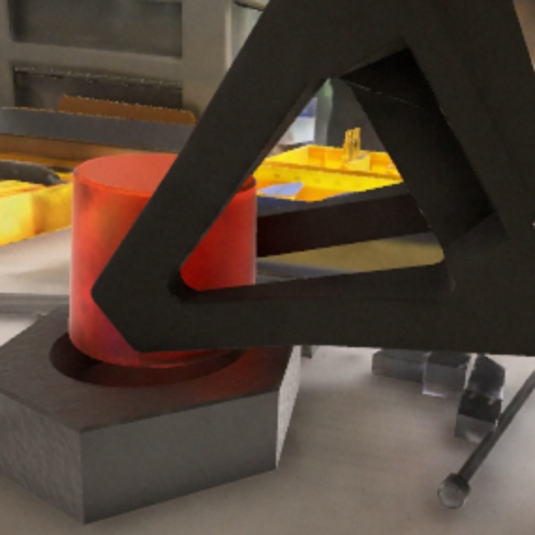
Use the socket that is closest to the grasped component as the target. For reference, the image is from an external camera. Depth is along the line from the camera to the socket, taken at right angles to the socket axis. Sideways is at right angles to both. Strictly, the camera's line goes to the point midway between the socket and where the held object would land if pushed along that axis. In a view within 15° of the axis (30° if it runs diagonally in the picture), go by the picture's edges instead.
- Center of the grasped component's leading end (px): x=167, y=322
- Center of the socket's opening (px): x=156, y=341
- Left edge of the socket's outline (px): x=50, y=349
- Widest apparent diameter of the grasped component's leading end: 186 px
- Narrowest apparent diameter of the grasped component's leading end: 79 px
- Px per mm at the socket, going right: 5.3
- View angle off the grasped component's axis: 62.8°
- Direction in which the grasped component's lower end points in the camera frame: [-0.14, 0.94, 0.30]
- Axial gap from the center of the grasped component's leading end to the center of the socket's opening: 1.9 mm
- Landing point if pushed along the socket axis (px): x=167, y=330
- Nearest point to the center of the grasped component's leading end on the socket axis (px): x=156, y=332
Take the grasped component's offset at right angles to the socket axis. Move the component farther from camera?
No
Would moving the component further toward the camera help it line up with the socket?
Yes
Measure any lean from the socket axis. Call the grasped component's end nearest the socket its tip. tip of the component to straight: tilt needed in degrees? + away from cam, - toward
-4.2°
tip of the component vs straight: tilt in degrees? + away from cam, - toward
+4.2°
